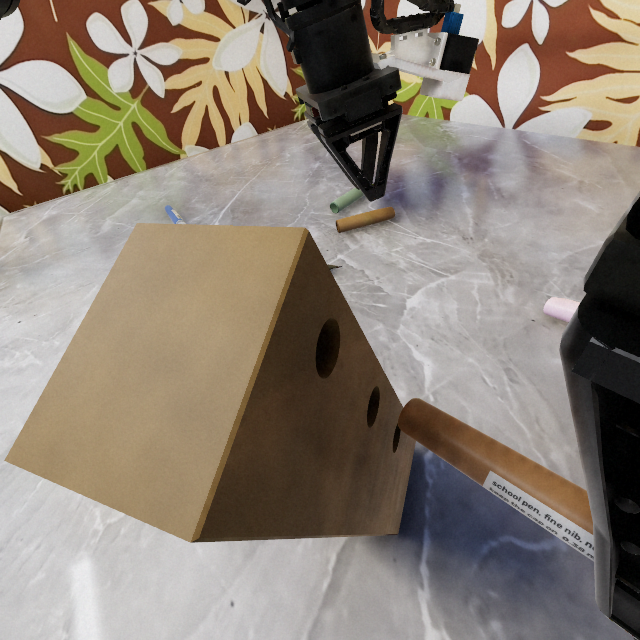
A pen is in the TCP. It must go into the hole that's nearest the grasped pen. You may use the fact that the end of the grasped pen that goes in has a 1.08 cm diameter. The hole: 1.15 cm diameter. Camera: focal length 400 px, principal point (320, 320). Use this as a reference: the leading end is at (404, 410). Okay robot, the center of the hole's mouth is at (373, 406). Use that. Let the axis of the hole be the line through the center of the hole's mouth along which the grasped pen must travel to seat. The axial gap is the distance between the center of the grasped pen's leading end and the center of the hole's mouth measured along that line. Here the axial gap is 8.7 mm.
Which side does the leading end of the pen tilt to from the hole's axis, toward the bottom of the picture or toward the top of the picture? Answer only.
up

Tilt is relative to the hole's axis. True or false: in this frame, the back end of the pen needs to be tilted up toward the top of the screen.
True

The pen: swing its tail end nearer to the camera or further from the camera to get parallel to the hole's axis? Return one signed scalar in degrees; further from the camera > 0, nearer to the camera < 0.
7

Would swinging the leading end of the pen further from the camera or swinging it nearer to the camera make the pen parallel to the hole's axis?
nearer
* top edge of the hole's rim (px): (377, 386)
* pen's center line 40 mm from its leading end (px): (566, 510)
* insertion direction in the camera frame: [-0.91, -0.12, 0.40]
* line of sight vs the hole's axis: 76°
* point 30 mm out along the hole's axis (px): (491, 431)
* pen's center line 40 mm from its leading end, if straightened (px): (581, 448)
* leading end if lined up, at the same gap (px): (404, 413)
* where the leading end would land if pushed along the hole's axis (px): (373, 404)
